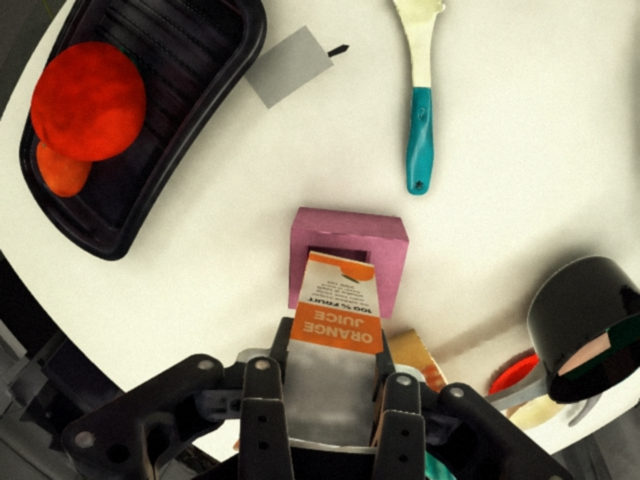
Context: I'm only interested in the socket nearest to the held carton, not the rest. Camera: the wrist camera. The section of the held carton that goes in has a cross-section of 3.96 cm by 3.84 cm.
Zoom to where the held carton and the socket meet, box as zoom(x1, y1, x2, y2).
zoom(170, 170, 440, 440)
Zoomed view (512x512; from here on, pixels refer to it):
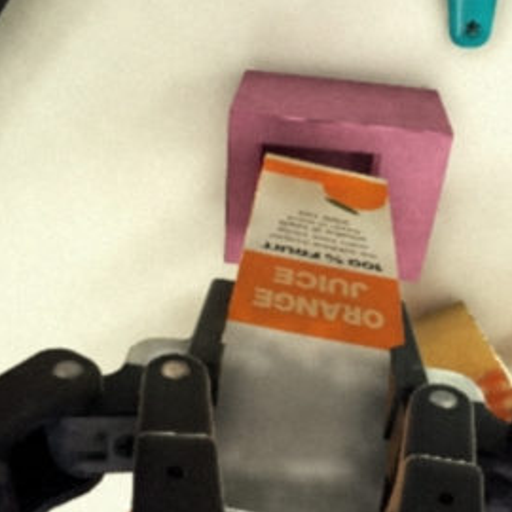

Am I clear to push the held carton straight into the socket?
Not yet. Twist the held carton 8° counterclockwise, as seen from its back end. Then slide it straight in.

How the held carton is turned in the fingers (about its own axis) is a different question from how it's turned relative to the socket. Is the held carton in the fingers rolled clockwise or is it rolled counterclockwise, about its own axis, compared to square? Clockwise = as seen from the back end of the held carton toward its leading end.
clockwise

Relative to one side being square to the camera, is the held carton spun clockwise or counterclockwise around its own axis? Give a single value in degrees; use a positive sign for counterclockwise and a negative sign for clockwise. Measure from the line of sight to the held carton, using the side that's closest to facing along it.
-10
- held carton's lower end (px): (311, 217)
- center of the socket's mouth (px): (312, 202)
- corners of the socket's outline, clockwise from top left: (255, 141), (381, 154), (363, 256), (249, 244)
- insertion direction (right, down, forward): [0.08, -0.44, 0.89]
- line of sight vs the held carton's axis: 35°
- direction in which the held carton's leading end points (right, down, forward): [0.09, -0.45, 0.89]
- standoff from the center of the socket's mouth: 9.2 mm
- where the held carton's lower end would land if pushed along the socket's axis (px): (312, 201)
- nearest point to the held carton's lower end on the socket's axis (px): (311, 217)
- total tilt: 0°
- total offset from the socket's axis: 0.2 mm
